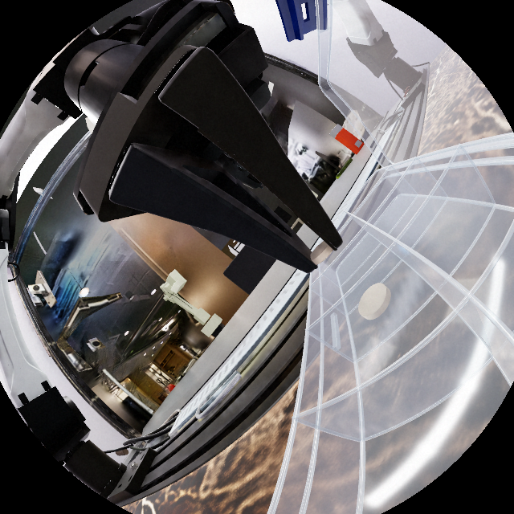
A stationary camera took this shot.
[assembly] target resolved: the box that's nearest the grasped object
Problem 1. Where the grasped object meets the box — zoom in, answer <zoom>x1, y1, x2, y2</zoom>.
<zoom>230, 180, 410, 360</zoom>
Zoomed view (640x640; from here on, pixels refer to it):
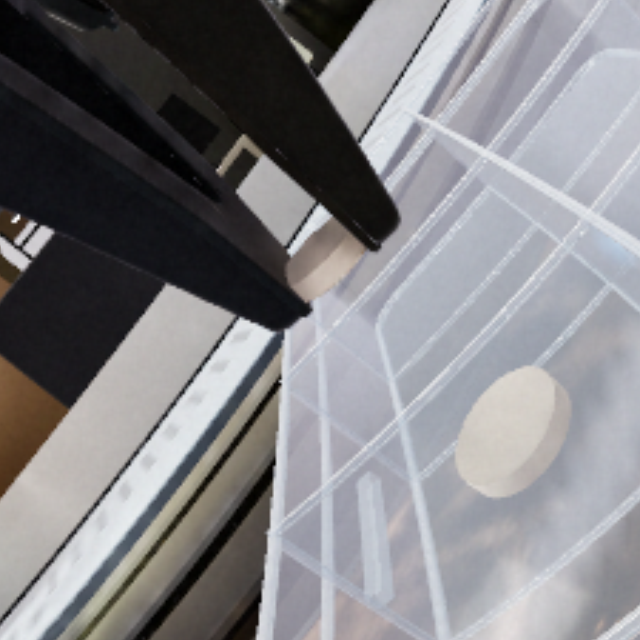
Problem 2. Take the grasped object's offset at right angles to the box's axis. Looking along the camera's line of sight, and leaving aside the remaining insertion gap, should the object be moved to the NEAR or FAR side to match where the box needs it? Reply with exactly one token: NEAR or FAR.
FAR
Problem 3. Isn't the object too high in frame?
No
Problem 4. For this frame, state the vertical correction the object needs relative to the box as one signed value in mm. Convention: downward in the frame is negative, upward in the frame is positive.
+5 mm
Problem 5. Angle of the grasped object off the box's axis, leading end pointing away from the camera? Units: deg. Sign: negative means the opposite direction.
2
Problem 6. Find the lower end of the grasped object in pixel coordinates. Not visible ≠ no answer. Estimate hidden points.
(341, 271)
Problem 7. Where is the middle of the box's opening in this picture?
(370, 240)
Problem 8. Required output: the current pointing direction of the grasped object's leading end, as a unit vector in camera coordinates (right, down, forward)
[0.73, 0.68, 0.03]
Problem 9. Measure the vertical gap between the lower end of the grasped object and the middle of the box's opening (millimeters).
1 mm
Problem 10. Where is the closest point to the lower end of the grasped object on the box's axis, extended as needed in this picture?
(363, 234)
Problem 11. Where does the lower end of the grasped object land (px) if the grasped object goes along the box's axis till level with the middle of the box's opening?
(348, 277)
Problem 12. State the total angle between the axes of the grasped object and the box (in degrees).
6°
